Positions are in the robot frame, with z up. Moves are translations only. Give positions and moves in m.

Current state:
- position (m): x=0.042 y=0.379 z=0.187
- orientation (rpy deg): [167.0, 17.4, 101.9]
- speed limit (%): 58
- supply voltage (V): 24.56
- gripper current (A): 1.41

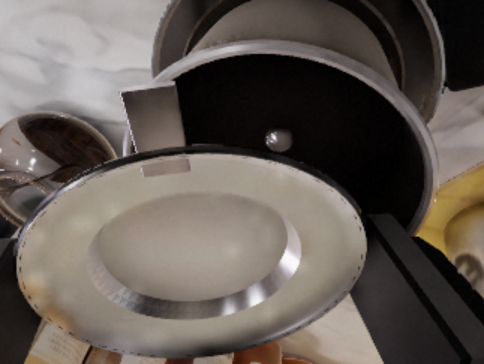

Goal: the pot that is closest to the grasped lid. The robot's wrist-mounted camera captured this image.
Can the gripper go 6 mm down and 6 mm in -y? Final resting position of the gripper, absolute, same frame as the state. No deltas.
x=0.042 y=0.373 z=0.181
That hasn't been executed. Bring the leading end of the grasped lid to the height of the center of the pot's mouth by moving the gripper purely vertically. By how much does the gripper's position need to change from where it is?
x=0.000 y=0.000 z=-0.016
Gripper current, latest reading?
1.41 A
